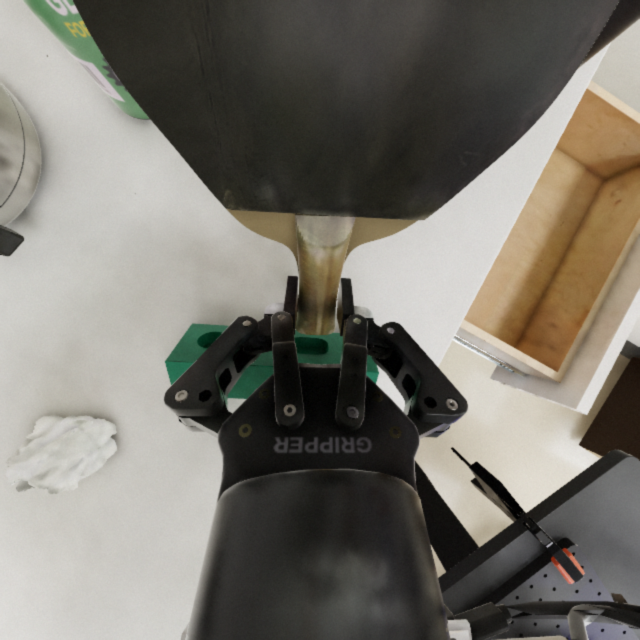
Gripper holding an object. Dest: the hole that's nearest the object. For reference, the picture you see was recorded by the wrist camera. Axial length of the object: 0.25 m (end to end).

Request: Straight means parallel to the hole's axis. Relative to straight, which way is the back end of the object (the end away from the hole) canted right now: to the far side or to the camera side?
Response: Camera side
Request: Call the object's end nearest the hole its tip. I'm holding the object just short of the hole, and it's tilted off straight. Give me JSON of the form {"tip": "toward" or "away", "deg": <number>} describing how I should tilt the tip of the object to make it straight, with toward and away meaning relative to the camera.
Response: {"tip": "toward", "deg": 23}
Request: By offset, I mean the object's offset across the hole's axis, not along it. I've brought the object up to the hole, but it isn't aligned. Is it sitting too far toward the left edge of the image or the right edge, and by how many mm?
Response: The right edge, 3.3 mm
